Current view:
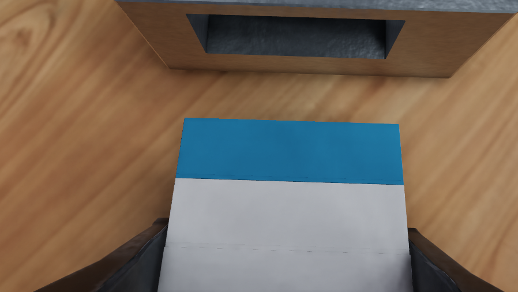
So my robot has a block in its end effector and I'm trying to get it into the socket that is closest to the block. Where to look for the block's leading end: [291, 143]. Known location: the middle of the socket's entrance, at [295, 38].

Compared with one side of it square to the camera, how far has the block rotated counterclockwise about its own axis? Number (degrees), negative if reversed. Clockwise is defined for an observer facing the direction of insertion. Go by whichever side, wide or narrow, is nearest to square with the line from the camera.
1

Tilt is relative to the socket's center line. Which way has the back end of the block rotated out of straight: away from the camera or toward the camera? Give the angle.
Toward the camera, 16°

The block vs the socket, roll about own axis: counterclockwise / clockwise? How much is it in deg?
0 degrees

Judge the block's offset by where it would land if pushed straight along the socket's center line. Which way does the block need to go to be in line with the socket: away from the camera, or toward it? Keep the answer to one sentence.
It needs to go toward the camera.

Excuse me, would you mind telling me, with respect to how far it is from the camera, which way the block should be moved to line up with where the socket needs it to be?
Nearer the camera

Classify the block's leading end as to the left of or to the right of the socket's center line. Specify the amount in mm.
0.0 mm
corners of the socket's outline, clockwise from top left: [185, 13], [406, 20], [385, 59], [205, 53]
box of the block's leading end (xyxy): [184, 117, 399, 166]
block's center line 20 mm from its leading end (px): [289, 203]
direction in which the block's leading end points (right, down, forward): [0.03, -0.89, 0.46]
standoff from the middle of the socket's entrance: 34.6 mm
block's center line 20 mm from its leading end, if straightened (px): [288, 206]
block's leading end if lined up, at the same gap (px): [291, 141]
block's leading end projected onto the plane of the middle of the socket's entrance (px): [295, 43]
